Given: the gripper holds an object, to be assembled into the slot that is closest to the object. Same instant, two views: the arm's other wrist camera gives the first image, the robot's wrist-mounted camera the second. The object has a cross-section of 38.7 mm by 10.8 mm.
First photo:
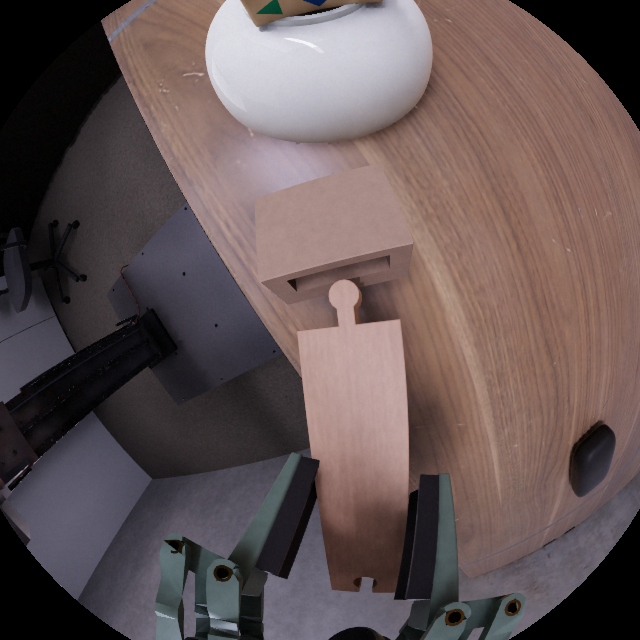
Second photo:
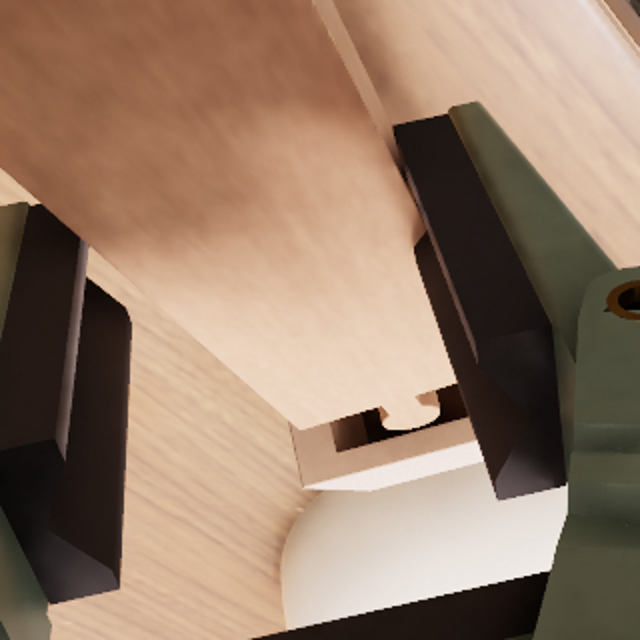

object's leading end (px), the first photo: (344,282)
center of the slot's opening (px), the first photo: (340,274)
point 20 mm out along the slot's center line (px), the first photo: (350,321)
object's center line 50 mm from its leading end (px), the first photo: (357,409)
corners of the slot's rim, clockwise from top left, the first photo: (286,280), (390,255), (389,269), (297,292)
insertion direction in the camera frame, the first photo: [-0.16, -0.95, 0.28]
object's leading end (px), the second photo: (412,402)
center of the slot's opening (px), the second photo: (421,396)
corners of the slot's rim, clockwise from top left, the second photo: (323,392), (509,338), (526,401), (336,453)
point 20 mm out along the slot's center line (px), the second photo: (391,387)
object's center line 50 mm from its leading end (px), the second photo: (340,308)
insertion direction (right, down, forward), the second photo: [0.32, 0.16, 0.93]
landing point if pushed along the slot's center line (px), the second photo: (418,404)
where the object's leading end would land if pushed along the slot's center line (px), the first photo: (342,272)
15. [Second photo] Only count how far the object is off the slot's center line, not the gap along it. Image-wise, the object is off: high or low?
Low
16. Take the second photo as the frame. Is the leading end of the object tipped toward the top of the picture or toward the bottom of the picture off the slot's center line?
down
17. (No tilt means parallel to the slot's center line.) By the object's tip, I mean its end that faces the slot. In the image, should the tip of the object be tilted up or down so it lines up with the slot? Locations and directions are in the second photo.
up
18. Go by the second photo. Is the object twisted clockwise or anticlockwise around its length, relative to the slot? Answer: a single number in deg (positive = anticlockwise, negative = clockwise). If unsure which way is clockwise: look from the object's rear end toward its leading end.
3
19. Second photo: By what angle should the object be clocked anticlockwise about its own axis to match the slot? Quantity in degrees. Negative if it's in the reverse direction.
-3
